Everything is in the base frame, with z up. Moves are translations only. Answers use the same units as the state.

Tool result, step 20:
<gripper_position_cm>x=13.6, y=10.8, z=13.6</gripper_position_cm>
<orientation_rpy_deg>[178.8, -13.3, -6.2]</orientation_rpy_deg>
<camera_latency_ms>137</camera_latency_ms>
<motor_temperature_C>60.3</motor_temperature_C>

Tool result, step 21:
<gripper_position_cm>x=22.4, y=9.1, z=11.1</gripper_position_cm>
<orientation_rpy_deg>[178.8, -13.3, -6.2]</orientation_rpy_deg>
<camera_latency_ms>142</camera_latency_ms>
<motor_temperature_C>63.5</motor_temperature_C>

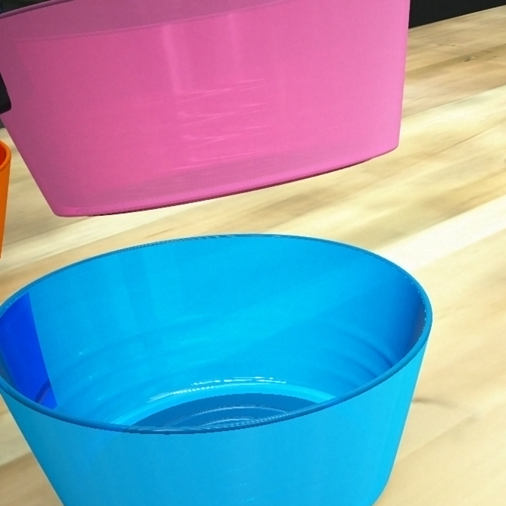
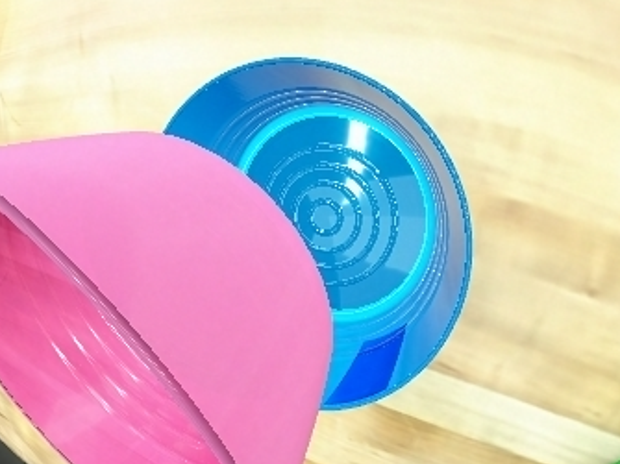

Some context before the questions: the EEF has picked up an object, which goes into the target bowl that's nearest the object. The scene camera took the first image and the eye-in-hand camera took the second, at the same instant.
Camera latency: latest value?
142 ms
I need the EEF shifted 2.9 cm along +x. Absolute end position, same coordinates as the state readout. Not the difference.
x=25.3, y=9.1, z=11.1
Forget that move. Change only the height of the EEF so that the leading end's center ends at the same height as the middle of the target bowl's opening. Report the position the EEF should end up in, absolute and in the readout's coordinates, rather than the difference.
x=22.4, y=9.1, z=8.0
